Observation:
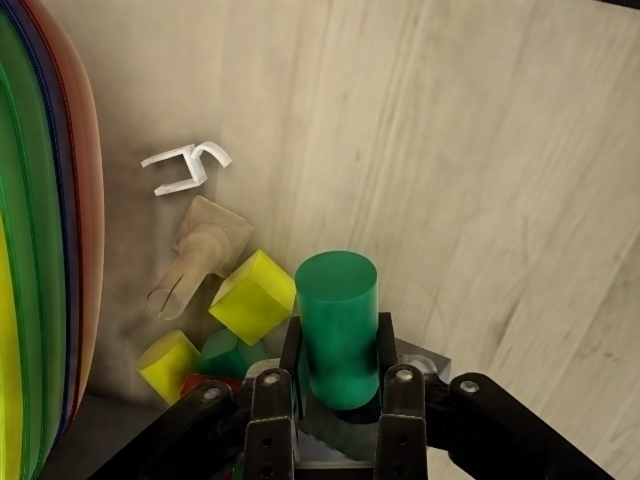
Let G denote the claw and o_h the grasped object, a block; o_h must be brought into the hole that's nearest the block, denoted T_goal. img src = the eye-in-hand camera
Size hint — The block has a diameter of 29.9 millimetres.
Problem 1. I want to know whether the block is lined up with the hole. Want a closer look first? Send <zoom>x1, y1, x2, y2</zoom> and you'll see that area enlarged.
<zoom>220, 220, 480, 480</zoom>
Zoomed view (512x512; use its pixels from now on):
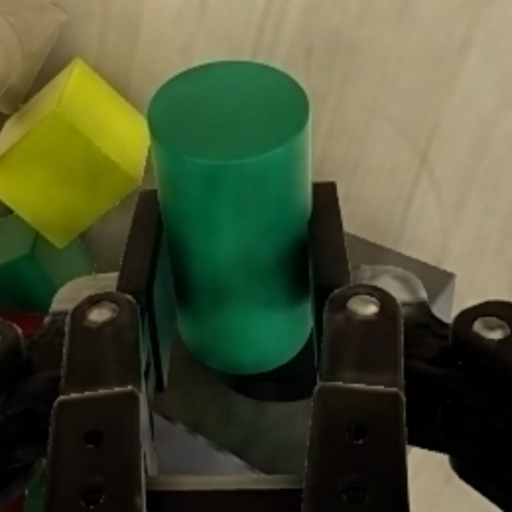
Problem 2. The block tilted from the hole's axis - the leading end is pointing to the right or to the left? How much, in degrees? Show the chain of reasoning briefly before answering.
Leading end at (245, 315)
50 mm back along its center line: (230, 145)
If it were straight, that would be at (243, 117)
The difference has a component of 11.7 px to the left
At about 5.18 px/mm, that's 11.7 / 5.18 = 2.3 mm
Its back end leans asin(2.3 / 50) = 3° that way, so its leading end points to the right
So: right, 3 deg
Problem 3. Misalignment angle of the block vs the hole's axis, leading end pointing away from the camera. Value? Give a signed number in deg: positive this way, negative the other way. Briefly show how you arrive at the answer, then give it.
Leading end at (245, 315)
50 mm back along its center line: (230, 145)
If it were straight, that would be at (243, 117)
The difference has a component of 23.9 px nearer to the camera
At about 2.59 px/mm, that's 23.9 / 2.59 = 9.2 mm
Its back end leans asin(9.2 / 50) = 11° that way, so its leading end points further from the camera
So: +11
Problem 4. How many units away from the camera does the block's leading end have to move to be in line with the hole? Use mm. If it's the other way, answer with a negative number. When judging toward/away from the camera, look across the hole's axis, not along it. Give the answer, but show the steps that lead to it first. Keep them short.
Leading end at (245, 315), hole at (275, 344)
Gap along the axis ≈ 4.4 mm
Pushed straight in, it lands at (245, 331)
Its miss has a component of 12.7 px further from the camera
Scale that way ≈ 3.27 px/mm
Offset = 12.7 / 3.27 = 3.9 mm
So: -3.9
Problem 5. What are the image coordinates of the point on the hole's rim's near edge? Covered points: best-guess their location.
(276, 402)
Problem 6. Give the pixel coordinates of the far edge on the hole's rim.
(274, 295)
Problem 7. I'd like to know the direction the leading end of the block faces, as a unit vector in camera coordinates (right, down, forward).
[0.09, 0.83, 0.56]
